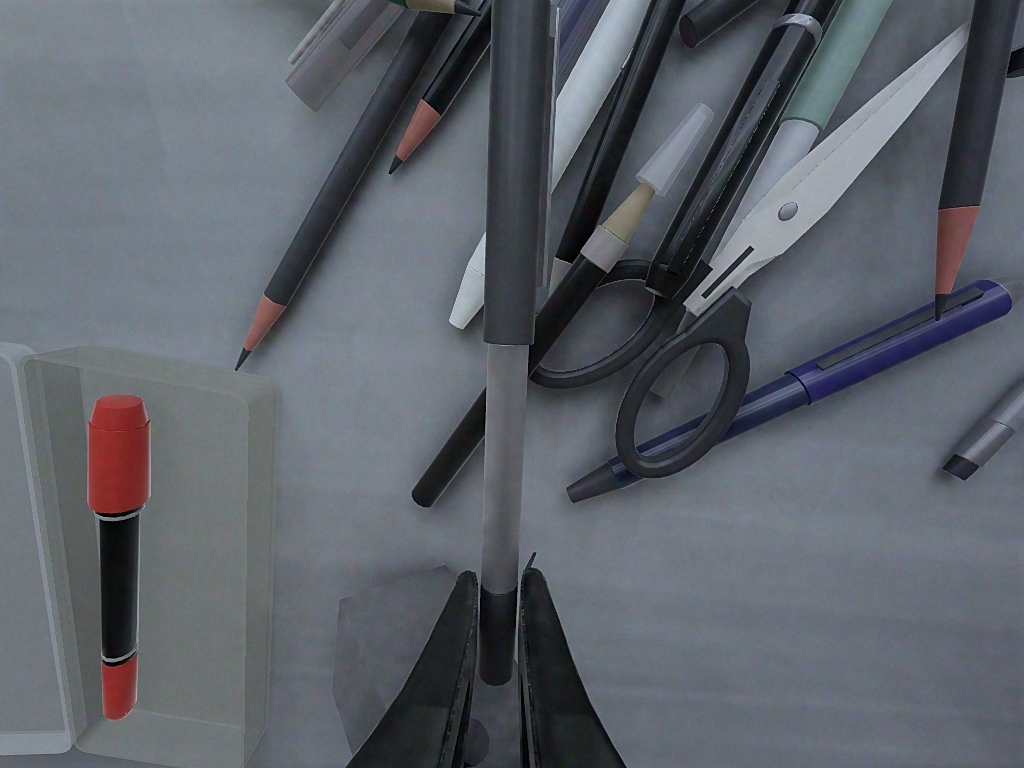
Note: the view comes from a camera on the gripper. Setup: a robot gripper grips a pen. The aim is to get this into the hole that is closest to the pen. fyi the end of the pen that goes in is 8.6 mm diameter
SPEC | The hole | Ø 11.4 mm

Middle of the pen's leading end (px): x=496, y=670
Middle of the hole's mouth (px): x=466, y=741
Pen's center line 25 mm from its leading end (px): x=499, y=576
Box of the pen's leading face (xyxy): [478, 655, 513, 686]
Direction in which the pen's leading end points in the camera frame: [-0.04, 0.98, 0.20]
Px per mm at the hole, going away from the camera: 4.4
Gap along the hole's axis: 20.7 mm
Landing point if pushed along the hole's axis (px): x=482, y=733
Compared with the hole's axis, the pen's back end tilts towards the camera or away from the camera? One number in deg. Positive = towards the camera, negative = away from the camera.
-4
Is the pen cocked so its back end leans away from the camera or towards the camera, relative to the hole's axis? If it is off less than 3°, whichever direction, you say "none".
Away
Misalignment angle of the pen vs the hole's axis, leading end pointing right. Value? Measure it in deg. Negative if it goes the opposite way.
9
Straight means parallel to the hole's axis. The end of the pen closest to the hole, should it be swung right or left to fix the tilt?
It should be swung left.
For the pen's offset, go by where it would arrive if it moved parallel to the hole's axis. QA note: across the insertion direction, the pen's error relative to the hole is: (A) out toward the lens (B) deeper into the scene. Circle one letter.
B
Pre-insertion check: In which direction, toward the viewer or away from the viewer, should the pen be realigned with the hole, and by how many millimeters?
Toward the viewer, 2.7 mm
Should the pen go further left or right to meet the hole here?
left
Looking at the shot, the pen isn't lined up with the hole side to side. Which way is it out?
Right
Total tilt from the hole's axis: 9°
